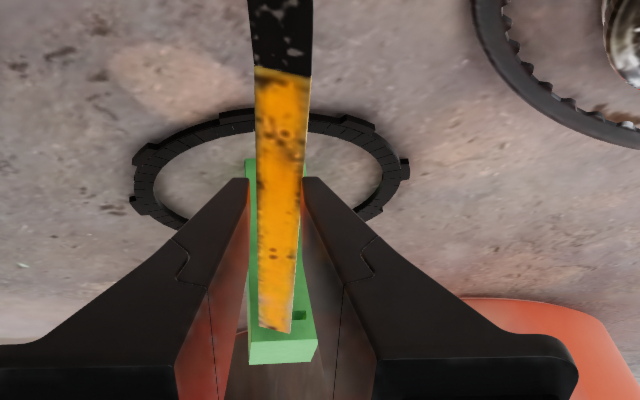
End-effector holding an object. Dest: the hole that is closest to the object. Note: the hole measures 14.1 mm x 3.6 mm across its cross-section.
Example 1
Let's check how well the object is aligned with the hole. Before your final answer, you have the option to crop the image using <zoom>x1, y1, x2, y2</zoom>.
<zoom>220, 290, 330, 400</zoom>
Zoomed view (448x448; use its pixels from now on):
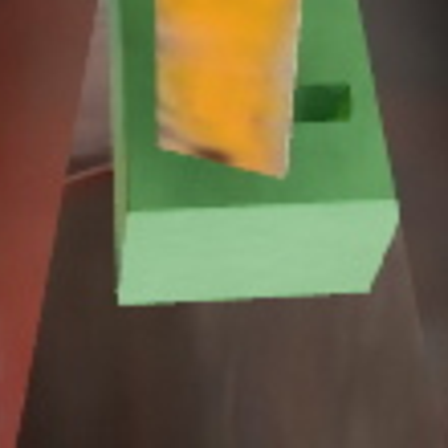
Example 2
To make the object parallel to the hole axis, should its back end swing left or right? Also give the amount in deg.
4° right
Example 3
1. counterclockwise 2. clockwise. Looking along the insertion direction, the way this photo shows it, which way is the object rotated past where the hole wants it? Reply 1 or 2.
2
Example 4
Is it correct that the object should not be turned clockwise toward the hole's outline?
Yes
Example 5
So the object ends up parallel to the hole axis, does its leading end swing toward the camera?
No
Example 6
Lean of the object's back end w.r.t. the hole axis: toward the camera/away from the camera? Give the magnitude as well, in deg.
4° away
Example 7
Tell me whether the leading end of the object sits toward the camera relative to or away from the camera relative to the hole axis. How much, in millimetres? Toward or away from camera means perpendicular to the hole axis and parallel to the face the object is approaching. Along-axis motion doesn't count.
8.3 mm toward
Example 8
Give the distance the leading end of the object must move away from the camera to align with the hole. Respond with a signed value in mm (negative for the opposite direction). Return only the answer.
+8.3
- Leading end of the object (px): (222, 159)
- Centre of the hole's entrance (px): (274, 104)
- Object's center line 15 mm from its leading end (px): (223, 93)
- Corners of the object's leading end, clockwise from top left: (160, 137), (287, 169), (284, 180), (157, 148)
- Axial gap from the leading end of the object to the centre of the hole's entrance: 7.7 mm
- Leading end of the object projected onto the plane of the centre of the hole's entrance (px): (217, 183)
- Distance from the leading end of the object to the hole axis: 9.0 mm
